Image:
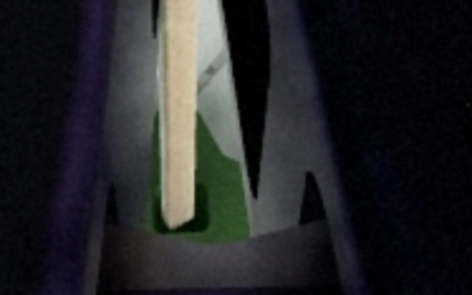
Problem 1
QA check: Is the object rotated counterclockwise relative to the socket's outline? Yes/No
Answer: Yes
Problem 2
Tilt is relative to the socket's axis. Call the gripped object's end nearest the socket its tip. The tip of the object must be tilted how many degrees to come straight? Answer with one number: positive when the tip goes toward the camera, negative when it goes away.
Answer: +2.0°
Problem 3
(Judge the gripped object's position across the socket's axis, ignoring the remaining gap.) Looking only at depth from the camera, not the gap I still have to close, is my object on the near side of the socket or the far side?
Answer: It's on the near side.
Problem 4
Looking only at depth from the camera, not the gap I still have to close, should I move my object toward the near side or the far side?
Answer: Toward the far side.
